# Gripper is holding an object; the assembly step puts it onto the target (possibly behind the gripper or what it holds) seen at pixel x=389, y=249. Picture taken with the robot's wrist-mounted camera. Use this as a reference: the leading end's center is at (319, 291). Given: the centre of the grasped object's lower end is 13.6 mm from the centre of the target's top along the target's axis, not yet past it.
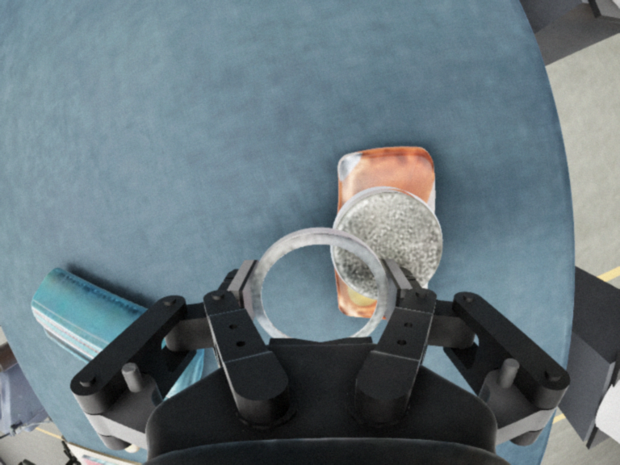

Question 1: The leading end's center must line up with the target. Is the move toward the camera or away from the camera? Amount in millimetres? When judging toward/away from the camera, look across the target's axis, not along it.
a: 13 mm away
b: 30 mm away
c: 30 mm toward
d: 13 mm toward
d
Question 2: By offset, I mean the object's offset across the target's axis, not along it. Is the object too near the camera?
No
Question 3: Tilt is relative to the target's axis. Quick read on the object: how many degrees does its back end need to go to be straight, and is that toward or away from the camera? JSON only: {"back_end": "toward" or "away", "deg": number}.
{"back_end": "toward", "deg": 6}
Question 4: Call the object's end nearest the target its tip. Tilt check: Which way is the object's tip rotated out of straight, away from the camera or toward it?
The tip is rotated 6° toward the camera.
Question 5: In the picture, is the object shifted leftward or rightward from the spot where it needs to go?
It's shifted leftward.
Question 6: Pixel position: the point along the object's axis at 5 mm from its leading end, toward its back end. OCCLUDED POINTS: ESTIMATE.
(319, 296)
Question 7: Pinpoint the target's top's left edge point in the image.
(332, 255)
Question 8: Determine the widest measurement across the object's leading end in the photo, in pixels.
132 px
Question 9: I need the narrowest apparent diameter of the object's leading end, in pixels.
117 px
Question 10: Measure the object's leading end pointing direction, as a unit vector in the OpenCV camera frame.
[0.02, -0.29, 0.96]
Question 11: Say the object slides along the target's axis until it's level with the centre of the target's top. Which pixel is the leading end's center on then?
(321, 281)
